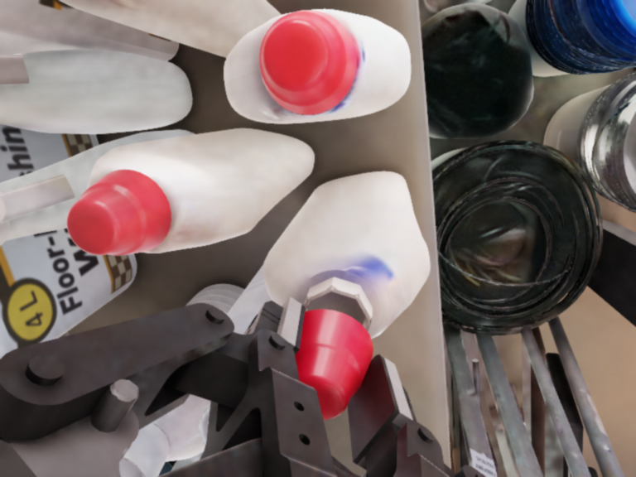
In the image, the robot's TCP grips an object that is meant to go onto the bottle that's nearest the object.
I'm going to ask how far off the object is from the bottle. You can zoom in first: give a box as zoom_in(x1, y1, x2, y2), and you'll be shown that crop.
zoom_in(240, 230, 430, 420)
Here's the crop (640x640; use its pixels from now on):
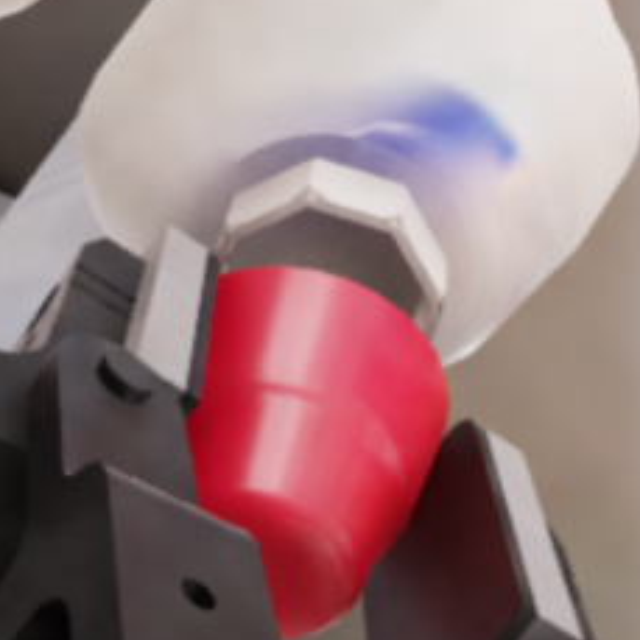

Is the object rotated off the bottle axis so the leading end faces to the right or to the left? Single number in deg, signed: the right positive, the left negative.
0

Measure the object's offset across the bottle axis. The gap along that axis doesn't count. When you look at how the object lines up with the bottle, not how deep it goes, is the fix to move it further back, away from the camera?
No

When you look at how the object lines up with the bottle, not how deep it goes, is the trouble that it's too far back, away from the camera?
Yes

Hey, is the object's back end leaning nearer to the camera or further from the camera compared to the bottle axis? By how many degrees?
Further, 11 deg

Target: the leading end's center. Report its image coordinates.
(295, 386)

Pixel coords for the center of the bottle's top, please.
(319, 311)

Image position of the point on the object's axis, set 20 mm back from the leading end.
(267, 517)

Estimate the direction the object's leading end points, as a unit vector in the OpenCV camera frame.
[0.16, -0.46, 0.87]

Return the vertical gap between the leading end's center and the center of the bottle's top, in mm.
5 mm

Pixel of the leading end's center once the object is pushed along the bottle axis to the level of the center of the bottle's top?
(299, 366)

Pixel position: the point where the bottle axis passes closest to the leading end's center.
(315, 331)

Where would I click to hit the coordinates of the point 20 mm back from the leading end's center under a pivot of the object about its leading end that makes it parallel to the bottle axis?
(274, 487)

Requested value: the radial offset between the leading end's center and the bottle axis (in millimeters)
8 mm
